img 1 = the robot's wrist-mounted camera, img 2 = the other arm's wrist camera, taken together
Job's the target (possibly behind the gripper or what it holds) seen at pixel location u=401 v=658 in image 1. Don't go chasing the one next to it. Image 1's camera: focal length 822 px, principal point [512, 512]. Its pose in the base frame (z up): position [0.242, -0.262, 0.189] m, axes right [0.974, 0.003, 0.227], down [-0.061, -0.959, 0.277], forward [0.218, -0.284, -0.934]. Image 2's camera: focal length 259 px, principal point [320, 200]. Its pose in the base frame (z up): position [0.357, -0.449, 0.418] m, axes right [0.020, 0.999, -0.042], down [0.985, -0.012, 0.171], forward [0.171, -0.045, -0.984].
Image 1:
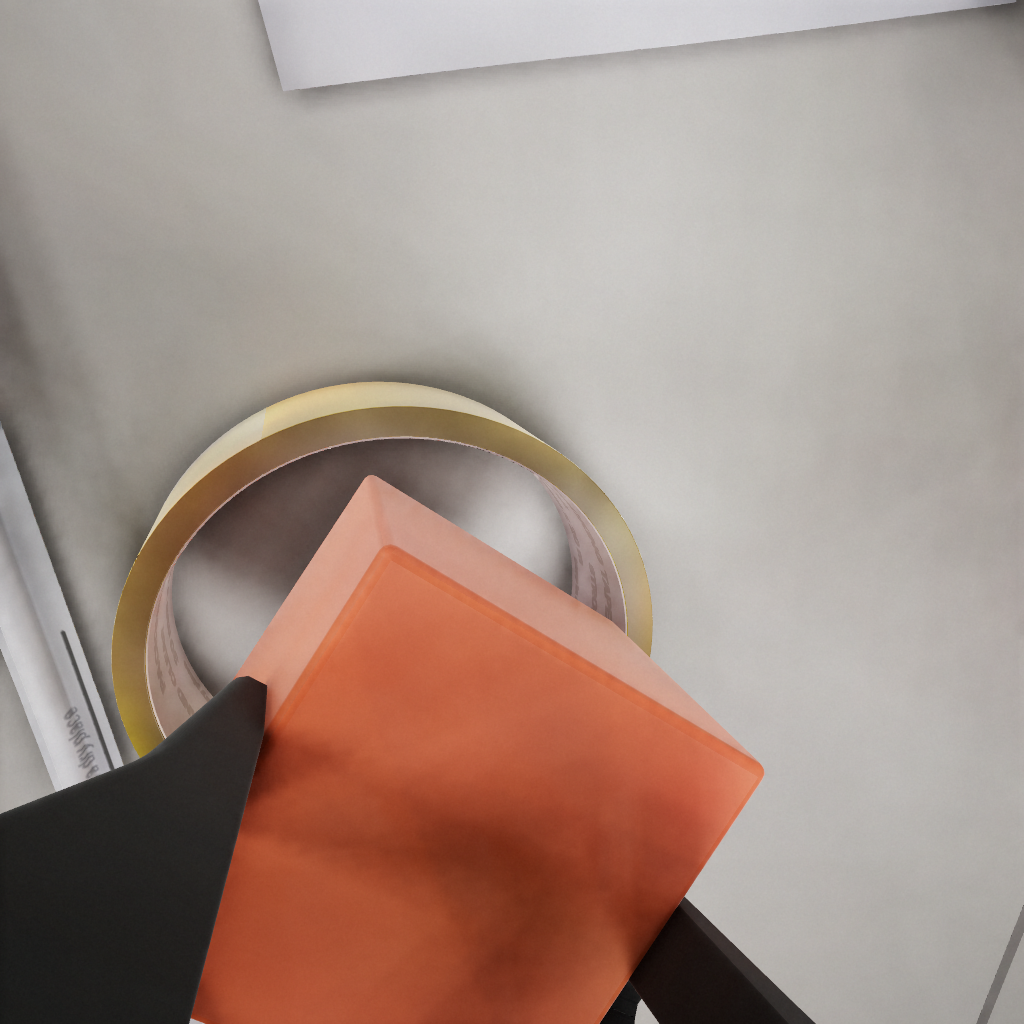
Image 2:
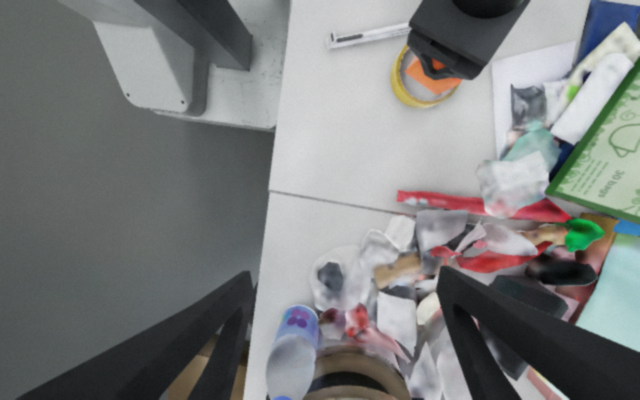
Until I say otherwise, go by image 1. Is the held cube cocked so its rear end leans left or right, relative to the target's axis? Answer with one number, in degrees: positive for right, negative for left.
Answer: -1
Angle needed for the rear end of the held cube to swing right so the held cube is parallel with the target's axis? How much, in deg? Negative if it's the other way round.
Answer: 1
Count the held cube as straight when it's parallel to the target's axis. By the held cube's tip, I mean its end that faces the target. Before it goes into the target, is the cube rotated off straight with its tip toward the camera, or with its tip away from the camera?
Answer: It's rotated with its tip away from the camera.
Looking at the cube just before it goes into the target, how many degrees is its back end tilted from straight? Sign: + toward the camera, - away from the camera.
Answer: +6°
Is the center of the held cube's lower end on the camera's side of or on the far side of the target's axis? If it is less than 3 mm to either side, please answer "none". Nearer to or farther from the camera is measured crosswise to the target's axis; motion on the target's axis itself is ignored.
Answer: none
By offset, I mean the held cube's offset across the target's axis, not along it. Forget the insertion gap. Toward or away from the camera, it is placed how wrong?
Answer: Too far away from the camera
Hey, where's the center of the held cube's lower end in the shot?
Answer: [411, 683]
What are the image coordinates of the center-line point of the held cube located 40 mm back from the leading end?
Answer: [440, 822]
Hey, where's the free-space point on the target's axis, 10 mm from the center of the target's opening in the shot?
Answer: [408, 687]
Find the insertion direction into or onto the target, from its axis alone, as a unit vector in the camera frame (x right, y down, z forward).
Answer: [-0.23, -0.28, 0.93]
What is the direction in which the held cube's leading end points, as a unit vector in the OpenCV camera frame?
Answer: [-0.20, -0.18, 0.96]
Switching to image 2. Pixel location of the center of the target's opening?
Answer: [430, 68]
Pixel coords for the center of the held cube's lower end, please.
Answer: [431, 67]
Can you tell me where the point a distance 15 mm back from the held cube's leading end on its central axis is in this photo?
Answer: [437, 62]
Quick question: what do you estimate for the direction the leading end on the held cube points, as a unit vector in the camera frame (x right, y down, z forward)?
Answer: [-0.06, -0.14, 0.99]
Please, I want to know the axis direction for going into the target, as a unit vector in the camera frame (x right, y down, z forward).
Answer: [0.04, -0.17, 0.98]
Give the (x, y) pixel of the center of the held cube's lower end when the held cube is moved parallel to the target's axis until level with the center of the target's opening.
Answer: [429, 69]
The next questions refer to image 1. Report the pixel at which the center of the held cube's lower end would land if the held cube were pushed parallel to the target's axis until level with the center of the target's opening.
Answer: [407, 665]
